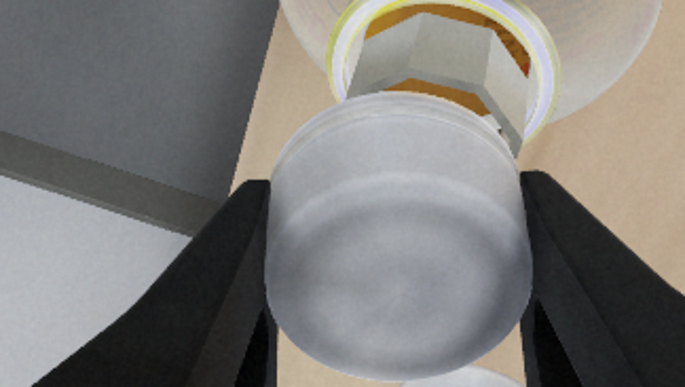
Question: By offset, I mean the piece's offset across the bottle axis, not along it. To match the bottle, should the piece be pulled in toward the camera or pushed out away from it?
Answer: Pulled in
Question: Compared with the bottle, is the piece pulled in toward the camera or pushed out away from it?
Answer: Pushed out
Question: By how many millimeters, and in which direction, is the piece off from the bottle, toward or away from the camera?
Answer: 1 mm away from the camera
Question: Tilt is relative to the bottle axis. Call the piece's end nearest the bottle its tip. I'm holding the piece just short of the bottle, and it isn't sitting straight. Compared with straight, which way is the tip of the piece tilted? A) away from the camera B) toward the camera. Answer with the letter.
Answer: A
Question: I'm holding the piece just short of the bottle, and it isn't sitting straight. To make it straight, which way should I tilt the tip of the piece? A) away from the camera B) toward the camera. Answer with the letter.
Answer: B
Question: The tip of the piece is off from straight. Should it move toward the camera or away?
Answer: toward
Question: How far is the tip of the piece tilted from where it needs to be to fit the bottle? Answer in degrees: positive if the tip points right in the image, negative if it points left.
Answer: -10°
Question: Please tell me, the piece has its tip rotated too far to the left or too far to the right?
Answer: Too far to the left.
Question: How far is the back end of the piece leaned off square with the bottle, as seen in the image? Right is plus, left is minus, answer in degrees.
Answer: 10°
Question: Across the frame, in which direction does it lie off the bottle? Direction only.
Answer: left
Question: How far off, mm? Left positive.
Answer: 2 mm
